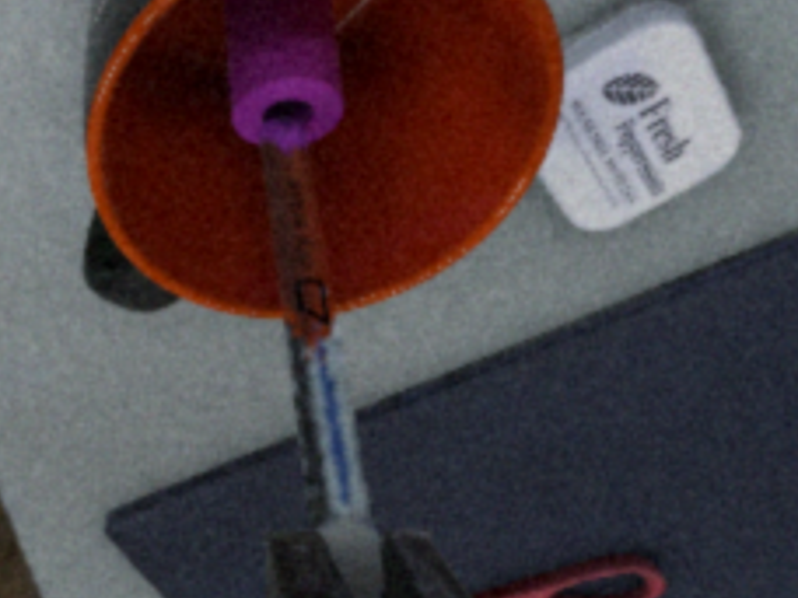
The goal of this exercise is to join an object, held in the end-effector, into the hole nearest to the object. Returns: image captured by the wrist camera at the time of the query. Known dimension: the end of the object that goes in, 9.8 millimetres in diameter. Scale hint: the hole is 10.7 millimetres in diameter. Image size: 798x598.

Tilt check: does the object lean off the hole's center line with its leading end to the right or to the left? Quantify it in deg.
2° left
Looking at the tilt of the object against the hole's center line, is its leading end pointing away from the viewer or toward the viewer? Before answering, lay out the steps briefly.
If it were straight, the object would be seen about 55° from end-on
It's seen about 40° from end-on
Its tail end leans 55 - 40 = 15° toward the viewer, so its leading end points away from the viewer
So: away
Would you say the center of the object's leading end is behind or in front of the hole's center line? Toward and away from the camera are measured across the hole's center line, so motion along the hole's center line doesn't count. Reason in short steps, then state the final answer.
Leading end at (281, 131), hole at (287, 115)
Gap along the axis ≈ 2.3 mm
Pushed straight in, it lands at (280, 123)
Its miss has a component of 6.6 px away from the viewer
Scale that way ≈ 2.84 px/mm
Offset = 6.6 / 2.84 = 2.3 mm
So: behind
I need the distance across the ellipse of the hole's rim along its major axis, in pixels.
52
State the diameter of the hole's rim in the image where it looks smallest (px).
30
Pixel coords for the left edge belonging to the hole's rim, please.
(262, 119)
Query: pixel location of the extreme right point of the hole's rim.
(313, 111)
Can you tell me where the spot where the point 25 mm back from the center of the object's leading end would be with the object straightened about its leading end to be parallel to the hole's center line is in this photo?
(290, 234)
